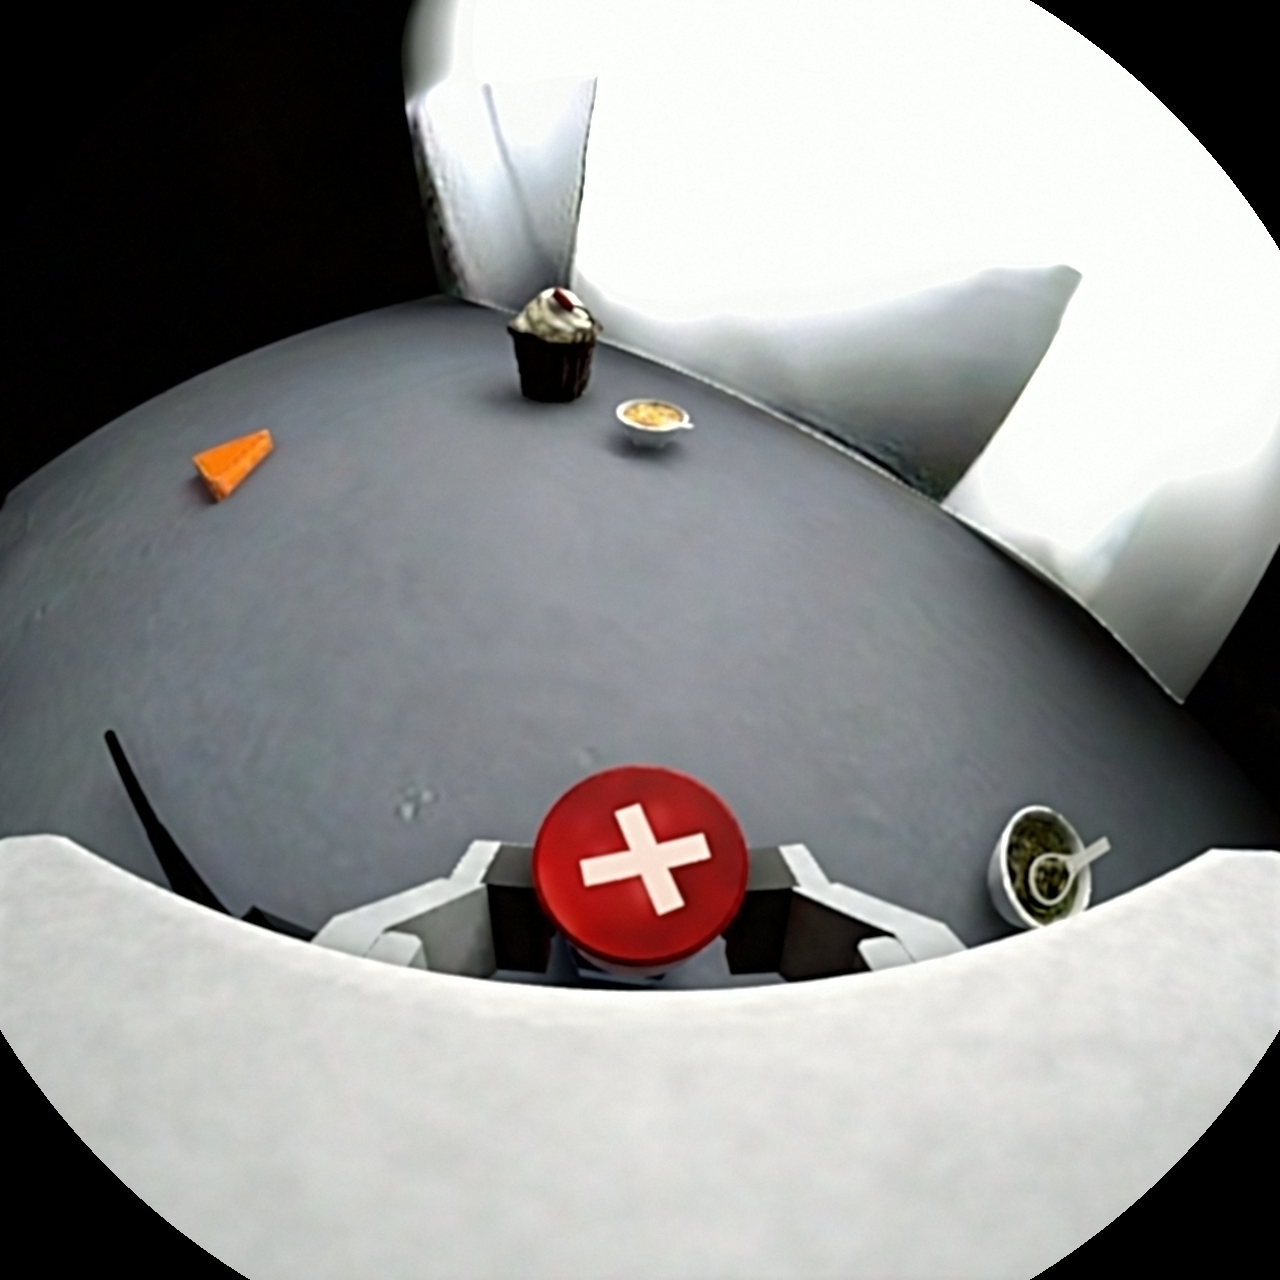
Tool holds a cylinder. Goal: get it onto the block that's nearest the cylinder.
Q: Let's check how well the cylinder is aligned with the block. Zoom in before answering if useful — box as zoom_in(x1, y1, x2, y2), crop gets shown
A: zoom_in(500, 770, 770, 1040)
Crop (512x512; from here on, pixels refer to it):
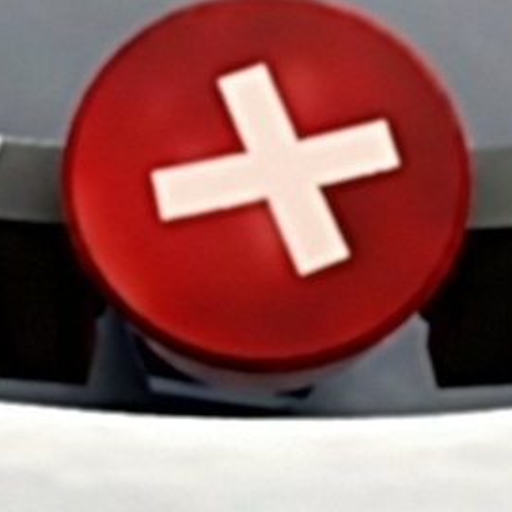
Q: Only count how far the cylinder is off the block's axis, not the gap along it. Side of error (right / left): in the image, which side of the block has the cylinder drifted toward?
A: Right
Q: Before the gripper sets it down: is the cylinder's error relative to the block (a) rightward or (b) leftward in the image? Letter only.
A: a
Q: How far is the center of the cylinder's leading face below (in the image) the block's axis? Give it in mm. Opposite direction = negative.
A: 0
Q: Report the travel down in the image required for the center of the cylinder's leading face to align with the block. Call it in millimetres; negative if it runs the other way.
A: 0
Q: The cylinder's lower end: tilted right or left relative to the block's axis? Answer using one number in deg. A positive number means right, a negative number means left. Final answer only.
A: 5
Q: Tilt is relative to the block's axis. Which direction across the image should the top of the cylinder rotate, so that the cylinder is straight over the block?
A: Right
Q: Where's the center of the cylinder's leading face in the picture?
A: (262, 248)
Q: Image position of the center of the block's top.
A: (246, 260)
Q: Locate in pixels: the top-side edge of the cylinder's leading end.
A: (262, 111)
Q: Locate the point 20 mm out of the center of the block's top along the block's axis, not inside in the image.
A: (263, 221)
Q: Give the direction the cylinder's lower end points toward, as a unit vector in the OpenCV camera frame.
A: [-0.02, 0.65, 0.76]
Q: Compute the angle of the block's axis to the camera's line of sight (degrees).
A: 11
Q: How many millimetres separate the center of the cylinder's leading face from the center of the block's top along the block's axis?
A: Hard to tell when looking along the axis: probably 4 to 16 mm. A side view would help.
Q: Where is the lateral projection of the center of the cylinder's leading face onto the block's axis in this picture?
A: (251, 250)
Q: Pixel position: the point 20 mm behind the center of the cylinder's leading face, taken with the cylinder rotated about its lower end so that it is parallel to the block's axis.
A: (283, 203)
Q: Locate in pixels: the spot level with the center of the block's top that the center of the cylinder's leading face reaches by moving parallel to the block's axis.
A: (256, 259)
